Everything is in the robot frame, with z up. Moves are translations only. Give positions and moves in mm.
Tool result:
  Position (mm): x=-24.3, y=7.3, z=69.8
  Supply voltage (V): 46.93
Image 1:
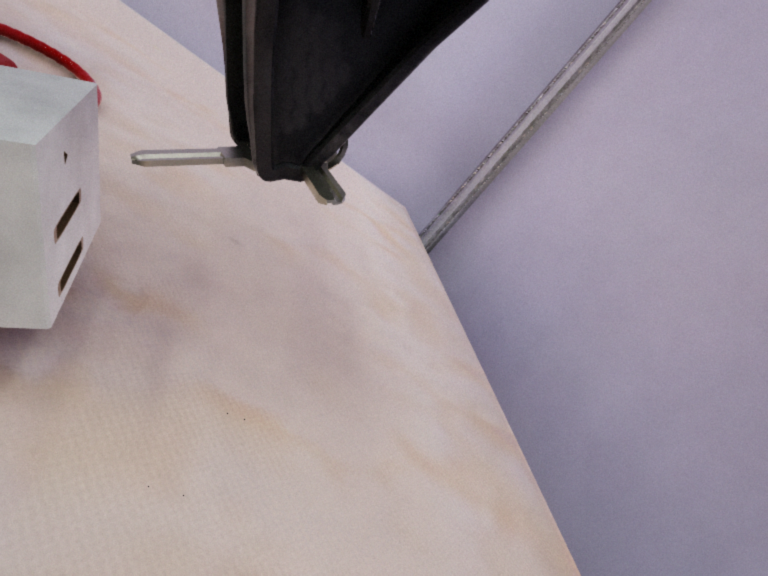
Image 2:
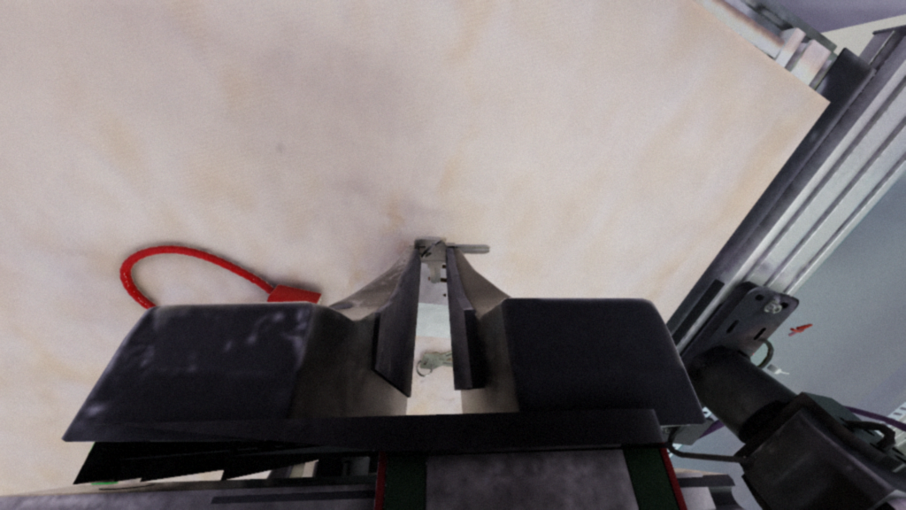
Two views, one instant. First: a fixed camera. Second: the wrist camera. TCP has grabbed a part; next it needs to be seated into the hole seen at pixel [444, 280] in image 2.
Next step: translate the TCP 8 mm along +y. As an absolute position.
x=-24.3, y=15.3, z=69.8
